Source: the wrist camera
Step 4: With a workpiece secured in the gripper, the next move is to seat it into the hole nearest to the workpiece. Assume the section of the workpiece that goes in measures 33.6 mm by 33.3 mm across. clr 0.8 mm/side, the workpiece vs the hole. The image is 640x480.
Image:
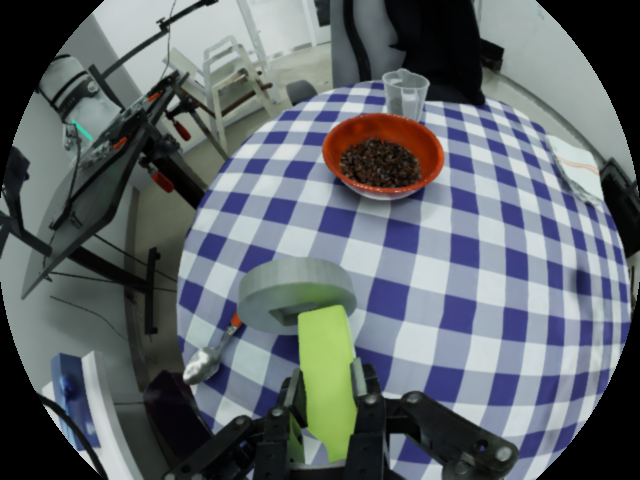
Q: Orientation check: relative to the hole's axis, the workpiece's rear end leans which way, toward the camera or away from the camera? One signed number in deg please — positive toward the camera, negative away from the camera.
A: 5
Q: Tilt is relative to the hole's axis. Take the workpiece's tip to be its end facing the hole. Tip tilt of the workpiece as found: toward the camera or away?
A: As found, the tip is tilted 5° away from the camera.
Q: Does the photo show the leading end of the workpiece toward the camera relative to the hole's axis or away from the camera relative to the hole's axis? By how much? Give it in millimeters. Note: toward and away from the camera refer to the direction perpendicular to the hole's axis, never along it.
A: away, 1.5 mm
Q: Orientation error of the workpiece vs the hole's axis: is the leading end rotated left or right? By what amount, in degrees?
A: right, 3°
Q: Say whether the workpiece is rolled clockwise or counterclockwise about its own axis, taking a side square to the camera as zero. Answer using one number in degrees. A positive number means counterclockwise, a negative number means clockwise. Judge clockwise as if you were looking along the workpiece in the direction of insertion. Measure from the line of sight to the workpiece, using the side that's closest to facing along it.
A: 11
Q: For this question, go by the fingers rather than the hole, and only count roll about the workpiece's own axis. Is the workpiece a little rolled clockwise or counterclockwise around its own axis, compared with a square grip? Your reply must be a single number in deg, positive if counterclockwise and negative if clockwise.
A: 2
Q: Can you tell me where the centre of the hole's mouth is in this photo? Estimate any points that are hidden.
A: (297, 315)
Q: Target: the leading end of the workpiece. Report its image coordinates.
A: (324, 317)
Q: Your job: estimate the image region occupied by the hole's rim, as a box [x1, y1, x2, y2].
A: [266, 300, 325, 326]
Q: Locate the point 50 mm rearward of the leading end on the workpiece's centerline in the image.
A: (332, 382)
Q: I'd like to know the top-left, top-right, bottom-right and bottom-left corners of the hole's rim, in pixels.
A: (266, 310), (314, 300), (325, 318), (284, 326)
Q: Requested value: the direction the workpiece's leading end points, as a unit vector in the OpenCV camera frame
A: [-0.09, -0.66, 0.75]
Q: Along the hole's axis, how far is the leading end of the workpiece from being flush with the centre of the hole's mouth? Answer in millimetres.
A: 4.1 mm
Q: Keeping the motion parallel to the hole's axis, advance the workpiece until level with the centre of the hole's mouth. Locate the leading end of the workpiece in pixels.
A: (324, 312)
